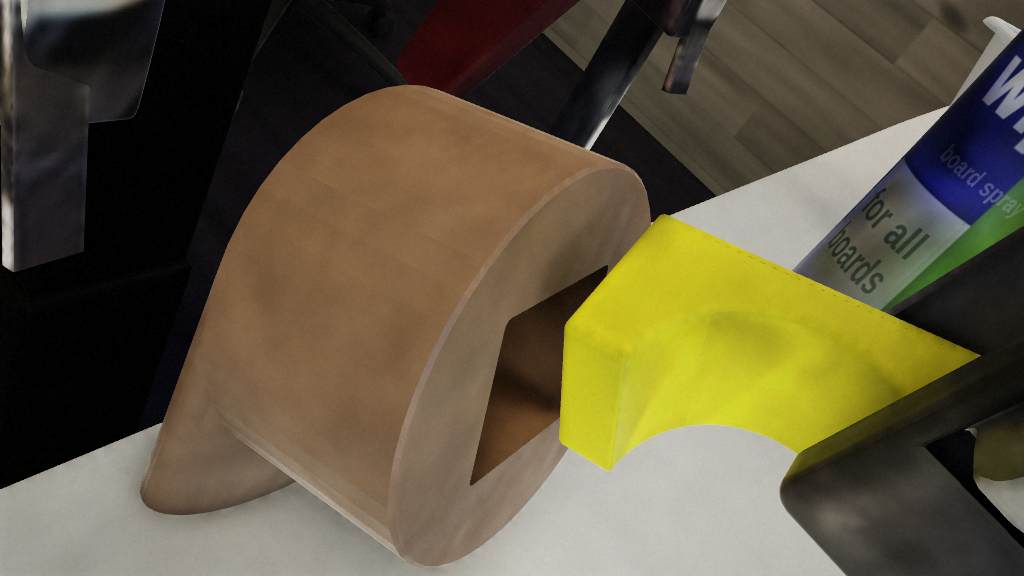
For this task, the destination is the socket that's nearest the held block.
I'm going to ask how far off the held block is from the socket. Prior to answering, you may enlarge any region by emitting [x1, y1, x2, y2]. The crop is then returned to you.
[330, 40, 860, 570]
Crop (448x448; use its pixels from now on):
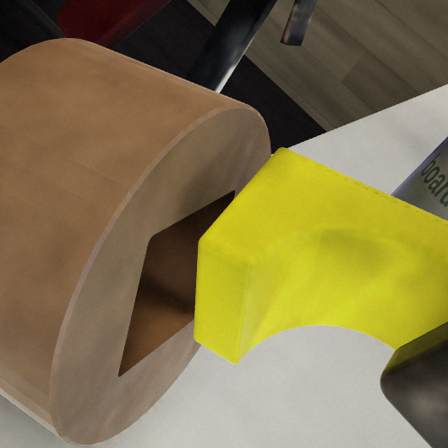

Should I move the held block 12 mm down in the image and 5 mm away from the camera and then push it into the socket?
No. Turn the held block 22° clockwise, as seen from its rear end. Then make that move, and push it straight in.

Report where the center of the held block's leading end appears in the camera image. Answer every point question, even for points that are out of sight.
(234, 243)

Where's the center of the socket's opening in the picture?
(178, 281)

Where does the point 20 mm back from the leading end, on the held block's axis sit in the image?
(329, 291)

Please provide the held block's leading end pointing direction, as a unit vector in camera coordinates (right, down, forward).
[-0.81, -0.41, 0.41]

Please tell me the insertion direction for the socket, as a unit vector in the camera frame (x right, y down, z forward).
[-0.81, -0.41, 0.43]

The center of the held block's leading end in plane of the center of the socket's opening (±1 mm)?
No

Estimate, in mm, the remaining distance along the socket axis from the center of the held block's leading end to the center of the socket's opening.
8 mm

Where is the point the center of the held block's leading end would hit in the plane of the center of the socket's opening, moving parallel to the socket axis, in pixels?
(198, 225)

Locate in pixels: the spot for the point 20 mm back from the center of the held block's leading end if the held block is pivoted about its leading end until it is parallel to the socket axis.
(329, 291)

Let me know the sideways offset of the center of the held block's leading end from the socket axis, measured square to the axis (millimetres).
13
